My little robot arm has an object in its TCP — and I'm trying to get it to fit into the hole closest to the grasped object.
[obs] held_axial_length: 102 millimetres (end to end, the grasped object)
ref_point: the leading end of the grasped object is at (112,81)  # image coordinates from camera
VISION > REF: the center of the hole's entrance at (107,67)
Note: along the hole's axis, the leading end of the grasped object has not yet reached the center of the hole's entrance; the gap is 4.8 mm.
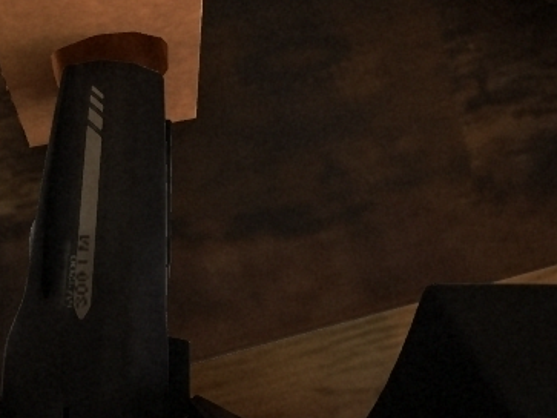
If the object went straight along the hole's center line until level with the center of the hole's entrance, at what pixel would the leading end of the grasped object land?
(109,65)
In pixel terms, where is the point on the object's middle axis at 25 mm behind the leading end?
(106,177)
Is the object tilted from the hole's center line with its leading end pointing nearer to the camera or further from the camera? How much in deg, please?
3° nearer
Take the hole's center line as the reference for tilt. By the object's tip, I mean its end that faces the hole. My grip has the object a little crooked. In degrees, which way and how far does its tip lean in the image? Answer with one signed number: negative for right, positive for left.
-13°
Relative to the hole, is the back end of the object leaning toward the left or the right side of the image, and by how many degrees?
Toward the left side, 13 degrees
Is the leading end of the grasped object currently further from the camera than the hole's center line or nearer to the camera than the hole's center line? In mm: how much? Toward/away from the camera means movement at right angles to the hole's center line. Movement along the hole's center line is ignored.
0.8 mm nearer
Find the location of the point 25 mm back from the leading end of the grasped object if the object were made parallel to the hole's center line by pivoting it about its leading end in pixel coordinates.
(130,173)
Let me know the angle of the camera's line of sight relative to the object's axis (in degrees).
64
